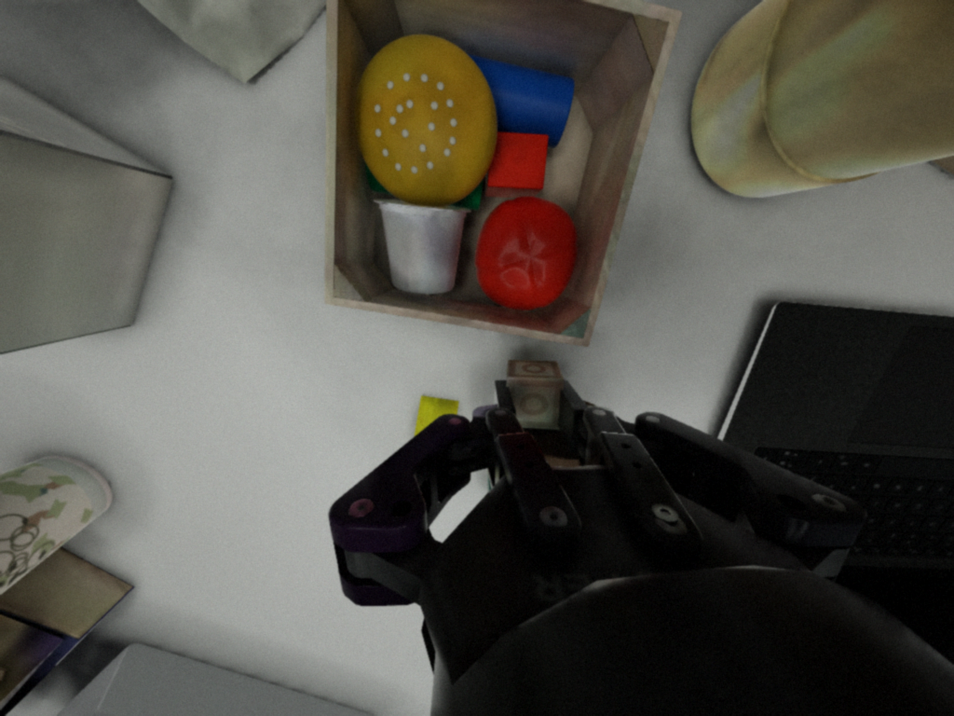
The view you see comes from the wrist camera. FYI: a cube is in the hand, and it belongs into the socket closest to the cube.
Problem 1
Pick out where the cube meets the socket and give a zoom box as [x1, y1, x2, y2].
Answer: [450, 310, 620, 480]
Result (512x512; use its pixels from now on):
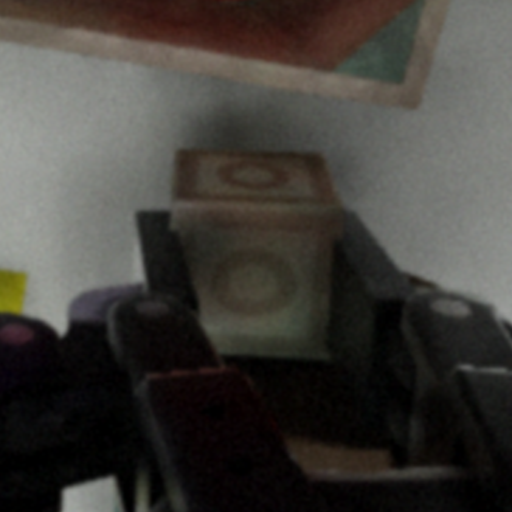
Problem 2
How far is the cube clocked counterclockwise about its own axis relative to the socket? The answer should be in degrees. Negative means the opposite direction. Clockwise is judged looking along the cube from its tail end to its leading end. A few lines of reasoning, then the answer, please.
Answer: Across its leading end, its midline runs from (169, 313) to (322, 321)
Matched to the socket, that would run from (169, 317) to (320, 316)
So it's rolled about 7° clockwise
So: -7
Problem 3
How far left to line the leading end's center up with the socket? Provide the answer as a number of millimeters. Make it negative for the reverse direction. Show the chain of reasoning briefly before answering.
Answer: Leading end at (245, 317), socket at (321, 330)
Gap along the axis ≈ 2.4 mm
Pushed straight in, it lands at (244, 328)
Its miss has a component of 76.9 px left
Scale that way ≈ 5.35 px/mm
Offset = 76.9 / 5.35 = 14.4 mm
So: -14.4
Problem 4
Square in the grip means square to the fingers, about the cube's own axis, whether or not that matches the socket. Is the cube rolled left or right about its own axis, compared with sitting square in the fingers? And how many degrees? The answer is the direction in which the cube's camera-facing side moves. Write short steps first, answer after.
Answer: Across its leading end, its midline runs from (169, 313) to (322, 321)
Square in the fingers, that would run from (169, 317) to (320, 316)
So it's rolled about 7° left
So: left, 7°
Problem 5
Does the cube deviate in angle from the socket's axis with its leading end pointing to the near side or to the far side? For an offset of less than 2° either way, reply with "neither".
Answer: neither
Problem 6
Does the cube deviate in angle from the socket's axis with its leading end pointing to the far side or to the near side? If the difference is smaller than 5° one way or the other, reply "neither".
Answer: neither
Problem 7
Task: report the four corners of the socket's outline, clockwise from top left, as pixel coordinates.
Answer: (230, 293), (376, 293), (428, 374), (257, 375)
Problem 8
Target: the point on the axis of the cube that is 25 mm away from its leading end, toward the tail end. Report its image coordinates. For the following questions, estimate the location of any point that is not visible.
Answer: (251, 195)
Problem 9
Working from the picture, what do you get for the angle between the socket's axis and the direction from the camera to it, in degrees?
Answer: 61°
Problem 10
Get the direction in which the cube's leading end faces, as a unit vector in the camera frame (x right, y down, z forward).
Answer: [0.01, 0.95, 0.32]
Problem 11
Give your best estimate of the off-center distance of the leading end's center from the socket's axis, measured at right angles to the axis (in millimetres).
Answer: 14.6 mm
